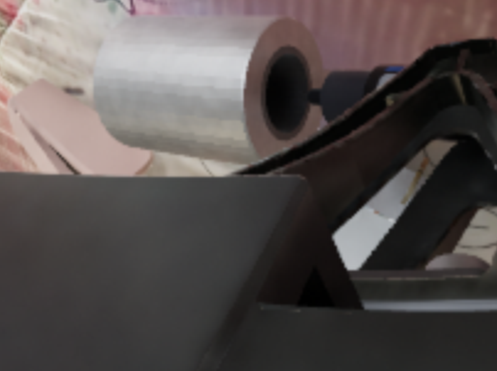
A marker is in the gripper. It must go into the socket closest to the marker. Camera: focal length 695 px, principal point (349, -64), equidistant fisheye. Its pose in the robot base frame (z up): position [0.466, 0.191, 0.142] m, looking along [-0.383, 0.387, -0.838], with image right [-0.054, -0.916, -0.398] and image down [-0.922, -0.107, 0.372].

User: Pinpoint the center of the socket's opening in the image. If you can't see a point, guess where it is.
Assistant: (287, 93)

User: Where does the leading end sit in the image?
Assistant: (308, 96)

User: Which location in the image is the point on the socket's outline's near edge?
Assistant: (265, 91)

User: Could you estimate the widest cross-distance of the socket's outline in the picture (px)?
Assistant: 80 px

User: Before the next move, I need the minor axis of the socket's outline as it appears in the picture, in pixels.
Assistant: 42 px

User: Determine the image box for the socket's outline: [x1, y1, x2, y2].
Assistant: [265, 53, 308, 133]

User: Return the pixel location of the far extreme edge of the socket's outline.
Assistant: (308, 94)

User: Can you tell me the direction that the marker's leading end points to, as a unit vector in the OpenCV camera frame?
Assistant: [-0.81, 0.10, 0.58]

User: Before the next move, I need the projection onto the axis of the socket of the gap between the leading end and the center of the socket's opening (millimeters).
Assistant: 2.2 mm

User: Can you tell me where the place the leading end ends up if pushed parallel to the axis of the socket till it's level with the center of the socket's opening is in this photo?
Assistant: (299, 95)

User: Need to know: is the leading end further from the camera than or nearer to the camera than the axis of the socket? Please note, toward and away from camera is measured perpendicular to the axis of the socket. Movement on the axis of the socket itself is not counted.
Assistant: Further

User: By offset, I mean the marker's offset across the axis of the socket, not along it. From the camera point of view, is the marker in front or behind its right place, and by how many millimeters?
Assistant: Behind, 4.5 mm

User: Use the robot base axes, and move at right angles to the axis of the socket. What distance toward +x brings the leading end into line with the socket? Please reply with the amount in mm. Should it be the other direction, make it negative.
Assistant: 2.9

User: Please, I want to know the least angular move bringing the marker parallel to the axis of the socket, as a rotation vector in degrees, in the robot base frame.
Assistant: [7, 1, -5]

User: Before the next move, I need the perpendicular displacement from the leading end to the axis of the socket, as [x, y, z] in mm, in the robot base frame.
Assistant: [2.9, 0.5, 3.5]

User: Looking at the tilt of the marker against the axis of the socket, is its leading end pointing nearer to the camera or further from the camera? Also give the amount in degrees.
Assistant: Further, 9°

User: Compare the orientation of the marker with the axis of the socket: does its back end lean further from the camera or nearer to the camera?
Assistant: Nearer
